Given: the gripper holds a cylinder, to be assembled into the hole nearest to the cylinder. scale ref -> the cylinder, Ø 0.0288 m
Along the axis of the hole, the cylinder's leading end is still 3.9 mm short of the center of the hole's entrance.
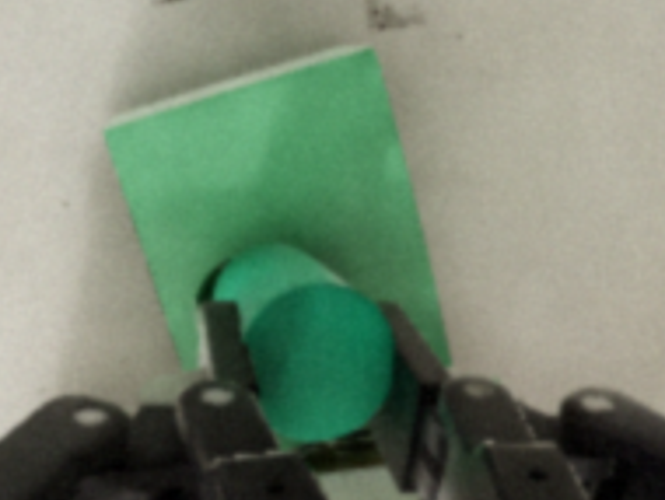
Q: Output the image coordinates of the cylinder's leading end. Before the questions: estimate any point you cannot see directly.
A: (271, 302)
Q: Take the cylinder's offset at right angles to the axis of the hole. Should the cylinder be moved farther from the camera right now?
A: Yes
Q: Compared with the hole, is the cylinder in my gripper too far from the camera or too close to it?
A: It's too close to the camera.
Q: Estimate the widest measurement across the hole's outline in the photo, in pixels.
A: 120 px
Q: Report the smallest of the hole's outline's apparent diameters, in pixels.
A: 113 px
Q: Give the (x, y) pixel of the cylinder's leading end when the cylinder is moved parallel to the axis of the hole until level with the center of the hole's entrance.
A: (269, 297)
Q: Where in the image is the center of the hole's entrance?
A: (254, 311)
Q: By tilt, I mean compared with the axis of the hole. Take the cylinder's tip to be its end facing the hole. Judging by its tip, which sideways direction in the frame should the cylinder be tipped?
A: Right
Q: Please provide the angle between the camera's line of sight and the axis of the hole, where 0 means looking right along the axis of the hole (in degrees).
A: 19°
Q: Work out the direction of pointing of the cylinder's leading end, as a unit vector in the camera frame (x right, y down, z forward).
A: [0.03, -0.12, 0.99]
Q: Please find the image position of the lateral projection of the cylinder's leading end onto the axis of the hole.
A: (255, 316)
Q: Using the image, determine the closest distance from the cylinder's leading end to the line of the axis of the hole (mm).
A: 5.1 mm
